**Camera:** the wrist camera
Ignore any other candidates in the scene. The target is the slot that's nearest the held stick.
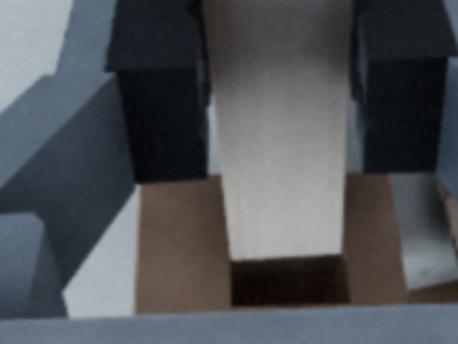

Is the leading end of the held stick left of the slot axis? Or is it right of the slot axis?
left

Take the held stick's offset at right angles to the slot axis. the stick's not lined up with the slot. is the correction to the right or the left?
to the right

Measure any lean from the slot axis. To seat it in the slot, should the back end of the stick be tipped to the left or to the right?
right

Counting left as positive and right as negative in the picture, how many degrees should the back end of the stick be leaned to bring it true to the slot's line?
-8°

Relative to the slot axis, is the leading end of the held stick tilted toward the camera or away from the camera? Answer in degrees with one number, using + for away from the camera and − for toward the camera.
-7

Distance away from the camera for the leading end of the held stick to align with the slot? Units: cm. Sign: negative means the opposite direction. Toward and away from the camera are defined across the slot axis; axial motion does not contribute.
-0.5

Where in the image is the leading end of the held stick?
(284, 235)

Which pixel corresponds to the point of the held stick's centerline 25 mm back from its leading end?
(282, 143)

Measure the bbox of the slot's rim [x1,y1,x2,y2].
[229, 247, 351, 307]

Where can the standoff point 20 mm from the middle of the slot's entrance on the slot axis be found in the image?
(303, 228)

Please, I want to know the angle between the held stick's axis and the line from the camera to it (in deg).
29

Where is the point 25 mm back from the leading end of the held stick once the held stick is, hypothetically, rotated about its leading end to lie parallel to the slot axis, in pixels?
(302, 168)

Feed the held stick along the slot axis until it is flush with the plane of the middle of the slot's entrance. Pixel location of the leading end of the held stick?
(283, 239)
